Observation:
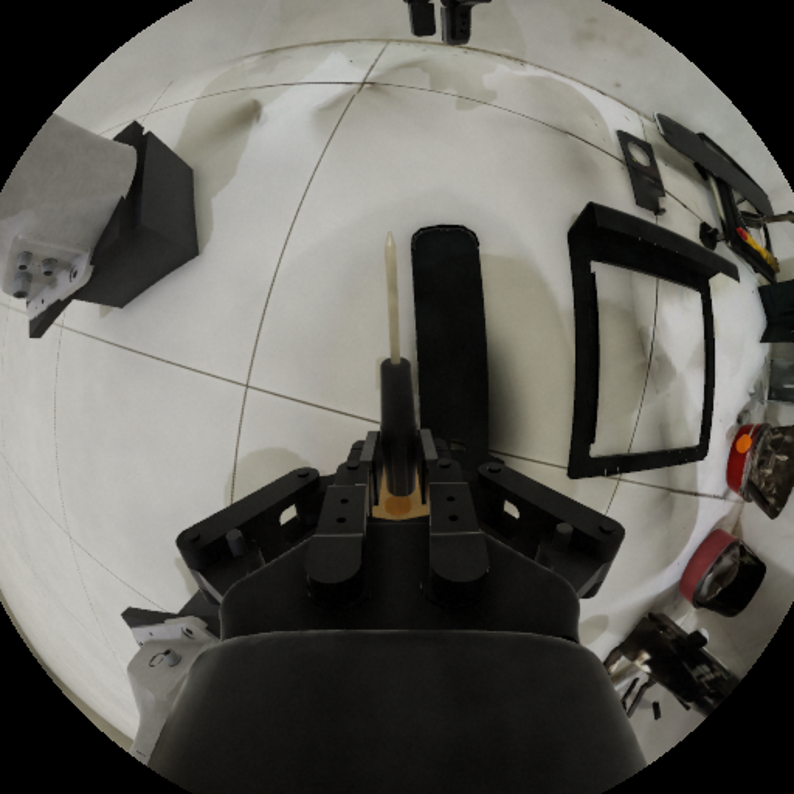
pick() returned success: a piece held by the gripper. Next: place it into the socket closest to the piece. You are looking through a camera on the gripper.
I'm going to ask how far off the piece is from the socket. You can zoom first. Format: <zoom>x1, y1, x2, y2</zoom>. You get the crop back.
<zoom>280, 390, 480, 590</zoom>
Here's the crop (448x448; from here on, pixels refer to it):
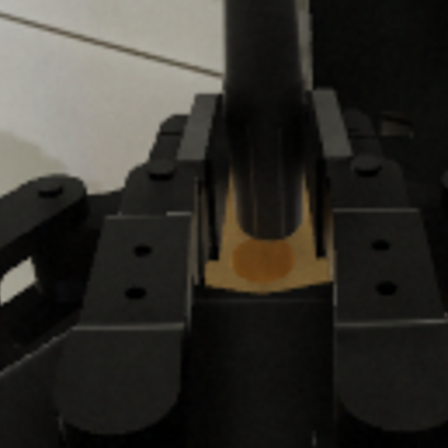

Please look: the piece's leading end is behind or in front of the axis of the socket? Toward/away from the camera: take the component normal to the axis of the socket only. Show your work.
Leading end at (269, 221), socket at (263, 259)
Gap along the axis ≈ 20.9 mm
Pushed straight in, it lands at (272, 274)
Its miss has a component of 15.8 px toward the viewer
Scale that way ≈ 2.51 px/mm
Offset = 15.8 / 2.51 = 6.3 mm
Answer: In front

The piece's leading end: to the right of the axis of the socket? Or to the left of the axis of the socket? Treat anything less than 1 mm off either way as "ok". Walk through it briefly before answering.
Leading end at (269, 221), socket at (263, 259)
Gap along the axis ≈ 20.9 mm
Pushed straight in, it lands at (272, 274)
Its miss has a component of 8.5 px to the right
Scale that way ≈ 3.52 px/mm
Offset = 8.5 / 3.52 = 2.4 mm
Answer: Right

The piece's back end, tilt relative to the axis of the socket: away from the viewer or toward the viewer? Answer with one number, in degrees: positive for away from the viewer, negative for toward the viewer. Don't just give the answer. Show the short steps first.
If it were straight, the piece would be seen about 47° from end-on
It's seen about 39° from end-on
Its back end leans 47 - 39 = 8° toward the viewer, so its leading end points away from the viewer
Answer: -8

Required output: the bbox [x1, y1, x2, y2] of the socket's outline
[230, 236, 295, 283]

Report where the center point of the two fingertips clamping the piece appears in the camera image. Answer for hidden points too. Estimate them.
(265, 142)

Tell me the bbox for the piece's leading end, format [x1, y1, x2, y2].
[239, 198, 300, 245]

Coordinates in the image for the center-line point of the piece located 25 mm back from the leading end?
(266, 154)

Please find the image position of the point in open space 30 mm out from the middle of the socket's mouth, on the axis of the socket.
(258, 180)

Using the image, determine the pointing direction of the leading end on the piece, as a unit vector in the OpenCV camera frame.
[0.04, 0.83, 0.55]

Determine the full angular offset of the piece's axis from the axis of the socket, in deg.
8°
